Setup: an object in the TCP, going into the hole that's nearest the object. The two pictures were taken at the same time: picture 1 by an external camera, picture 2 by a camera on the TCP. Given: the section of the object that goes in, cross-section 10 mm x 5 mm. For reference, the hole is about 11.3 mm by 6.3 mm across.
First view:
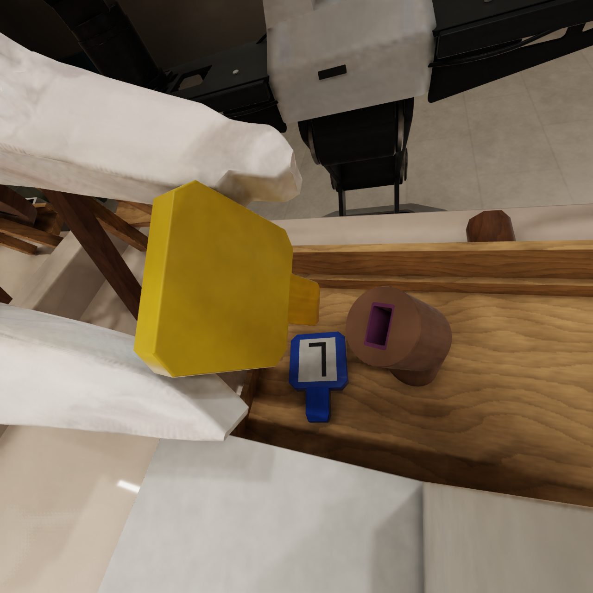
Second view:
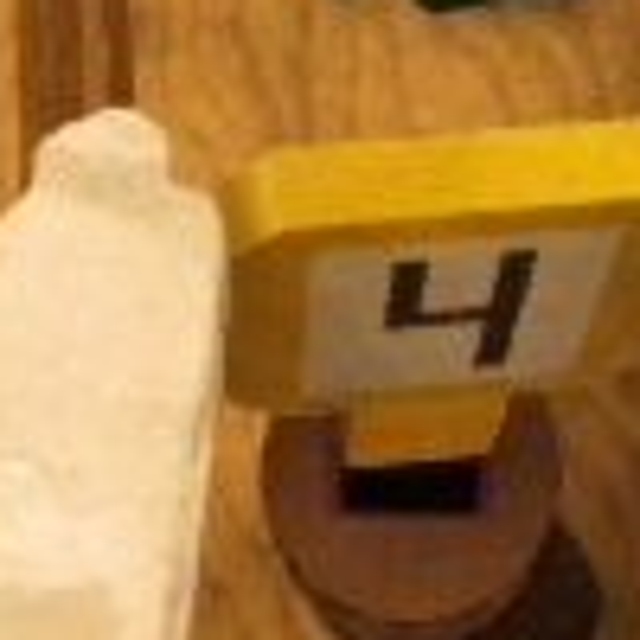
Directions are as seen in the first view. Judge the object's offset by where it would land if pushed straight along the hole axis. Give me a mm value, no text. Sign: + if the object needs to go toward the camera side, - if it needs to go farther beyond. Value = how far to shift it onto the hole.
2.1
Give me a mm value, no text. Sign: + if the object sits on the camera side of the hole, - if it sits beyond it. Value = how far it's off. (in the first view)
-2.1
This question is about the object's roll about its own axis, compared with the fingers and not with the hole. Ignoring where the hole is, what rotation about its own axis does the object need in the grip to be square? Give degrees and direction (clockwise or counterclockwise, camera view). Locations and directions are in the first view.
9.6° clockwise
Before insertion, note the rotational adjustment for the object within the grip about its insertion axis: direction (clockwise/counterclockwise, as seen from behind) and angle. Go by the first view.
Clockwise, 9.6°
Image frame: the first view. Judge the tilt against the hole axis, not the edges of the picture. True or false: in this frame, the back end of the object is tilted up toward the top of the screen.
False
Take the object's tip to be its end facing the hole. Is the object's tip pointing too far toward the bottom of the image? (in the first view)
No
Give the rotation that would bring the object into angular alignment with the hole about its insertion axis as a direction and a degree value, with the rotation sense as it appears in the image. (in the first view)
clockwise 9.1 deg
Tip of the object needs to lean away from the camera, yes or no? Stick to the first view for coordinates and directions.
No
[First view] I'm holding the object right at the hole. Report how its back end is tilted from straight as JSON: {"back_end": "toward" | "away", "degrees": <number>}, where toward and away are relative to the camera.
{"back_end": "toward", "degrees": 12.1}
